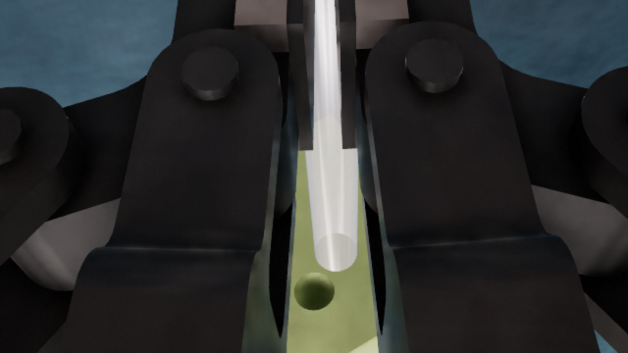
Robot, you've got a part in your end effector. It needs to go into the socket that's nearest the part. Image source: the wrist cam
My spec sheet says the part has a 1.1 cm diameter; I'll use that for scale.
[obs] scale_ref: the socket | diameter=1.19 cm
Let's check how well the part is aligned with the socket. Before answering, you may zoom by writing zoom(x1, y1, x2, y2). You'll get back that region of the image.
zoom(250, 150, 440, 340)
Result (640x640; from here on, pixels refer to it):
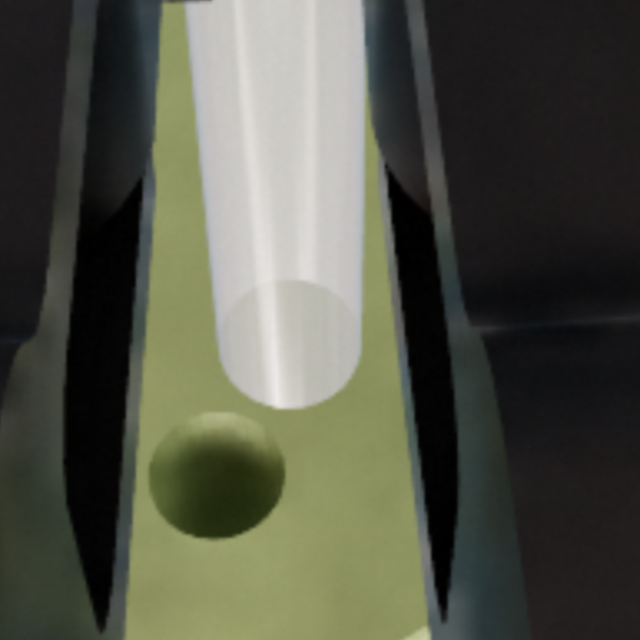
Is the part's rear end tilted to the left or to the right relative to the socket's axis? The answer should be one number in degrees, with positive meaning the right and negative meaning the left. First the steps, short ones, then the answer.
Leading end at [289, 342]
30 mm back along its center line: [281, 150]
If it were straight, that would be at [256, 148]
The difference has a component of 24.2 px to the right
At about 14.87 px/mm, that's 24.2 / 14.87 = 1.6 mm
Its rear end leans asin(1.6 / 30) = 3° that way, so its leading end points to the left
Answer: 3
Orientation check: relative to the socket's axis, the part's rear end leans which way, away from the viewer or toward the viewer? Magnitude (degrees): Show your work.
Leading end at [289, 342]
30 mm back along its center line: [281, 150]
If it were straight, that would be at [256, 148]
The difference has a component of 6.5 px toward the viewer
At about 12.74 px/mm, that's 6.5 / 12.74 = 0.5 mm
Its rear end leans asin(0.5 / 30) = 1° that way, so its leading end points away from the viewer
Answer: 1° toward
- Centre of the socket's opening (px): [216, 474]
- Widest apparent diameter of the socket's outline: 137 px
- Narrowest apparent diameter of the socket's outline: 126 px
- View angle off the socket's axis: 24°
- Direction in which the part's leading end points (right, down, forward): [0.04, 0.52, 0.85]
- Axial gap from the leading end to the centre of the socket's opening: 26.7 mm
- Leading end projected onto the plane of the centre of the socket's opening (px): [312, 477]
